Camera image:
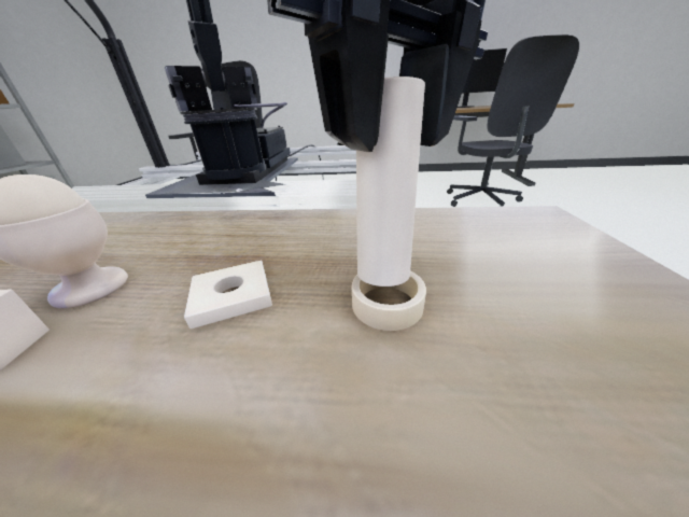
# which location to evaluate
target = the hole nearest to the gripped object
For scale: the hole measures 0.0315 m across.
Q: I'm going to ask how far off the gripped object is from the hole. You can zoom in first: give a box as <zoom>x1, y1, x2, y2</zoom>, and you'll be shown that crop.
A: <zoom>190, 0, 560, 370</zoom>
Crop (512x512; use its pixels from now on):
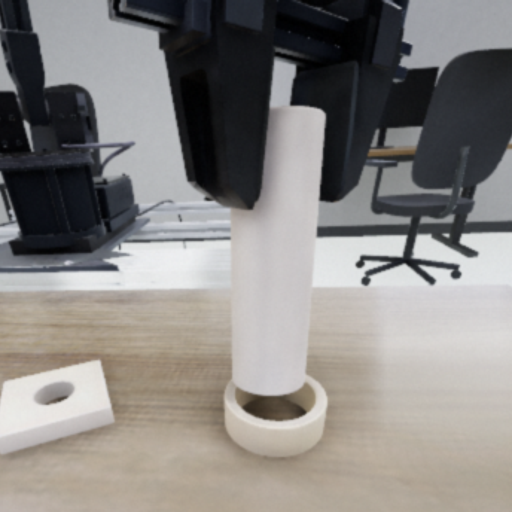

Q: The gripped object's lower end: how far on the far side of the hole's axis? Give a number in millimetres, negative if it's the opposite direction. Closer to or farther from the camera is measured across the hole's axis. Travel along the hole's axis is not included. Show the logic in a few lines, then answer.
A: Lower end at (267, 378), hole at (274, 392)
Gap along the axis ≈ 4.3 mm
Pushed straight in, it lands at (267, 386)
Its miss has a component of 5.5 px further from the camera
Scale that way ≈ 1.46 px/mm
Offset = 5.5 / 1.46 = 3.8 mm
Answer: 3.8

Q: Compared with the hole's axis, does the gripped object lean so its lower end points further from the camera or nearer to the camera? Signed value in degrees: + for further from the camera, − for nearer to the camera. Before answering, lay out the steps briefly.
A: If it were straight, the gripped object would be seen about 55° from end-on
It's seen about 64° from end-on
Its top leans 64 - 55 = 9° further from the camera, so its lower end points nearer to the camera
Answer: -9

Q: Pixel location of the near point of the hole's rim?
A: (273, 420)

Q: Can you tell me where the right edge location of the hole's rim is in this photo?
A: (316, 395)

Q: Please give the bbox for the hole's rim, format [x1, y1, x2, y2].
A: [234, 370, 316, 420]

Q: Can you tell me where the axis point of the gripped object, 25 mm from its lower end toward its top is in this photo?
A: (269, 319)

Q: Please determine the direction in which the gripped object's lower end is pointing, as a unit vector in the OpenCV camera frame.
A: [0.03, 0.92, 0.39]

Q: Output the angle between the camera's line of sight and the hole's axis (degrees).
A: 53

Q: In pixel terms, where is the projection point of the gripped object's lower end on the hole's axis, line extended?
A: (275, 384)
